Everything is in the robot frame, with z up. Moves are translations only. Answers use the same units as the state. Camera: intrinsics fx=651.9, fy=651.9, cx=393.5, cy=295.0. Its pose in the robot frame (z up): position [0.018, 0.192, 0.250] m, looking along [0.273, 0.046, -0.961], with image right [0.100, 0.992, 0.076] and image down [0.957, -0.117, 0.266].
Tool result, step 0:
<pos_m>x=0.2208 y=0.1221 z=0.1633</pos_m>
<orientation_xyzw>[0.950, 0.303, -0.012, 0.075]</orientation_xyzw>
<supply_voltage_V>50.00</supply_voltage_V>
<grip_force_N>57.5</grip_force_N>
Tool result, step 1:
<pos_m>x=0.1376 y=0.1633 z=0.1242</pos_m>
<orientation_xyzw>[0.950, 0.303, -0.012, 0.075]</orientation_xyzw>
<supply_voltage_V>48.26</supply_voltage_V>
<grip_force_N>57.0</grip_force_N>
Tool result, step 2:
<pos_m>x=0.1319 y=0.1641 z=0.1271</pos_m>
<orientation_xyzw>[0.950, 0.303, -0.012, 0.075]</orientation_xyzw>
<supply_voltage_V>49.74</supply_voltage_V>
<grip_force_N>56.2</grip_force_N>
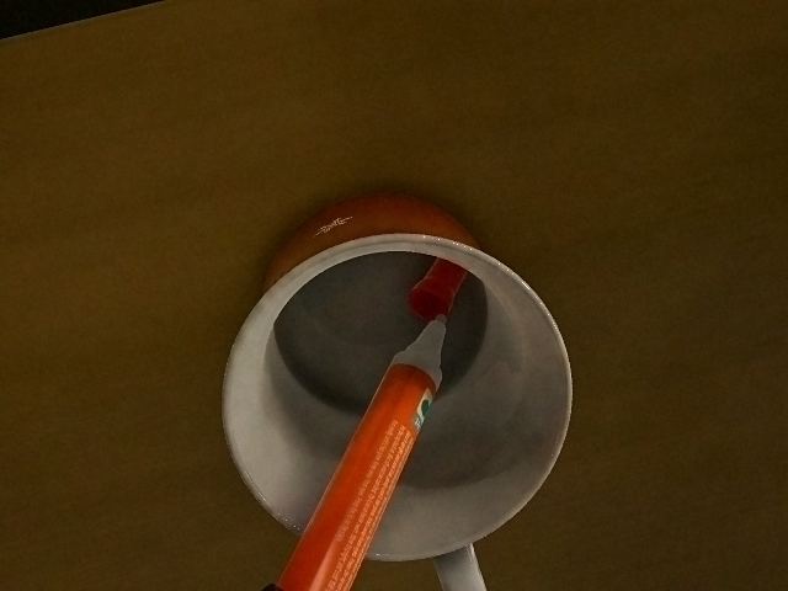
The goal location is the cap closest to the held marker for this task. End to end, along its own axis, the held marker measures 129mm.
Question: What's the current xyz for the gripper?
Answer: x=0.1319 y=0.1641 z=0.1271
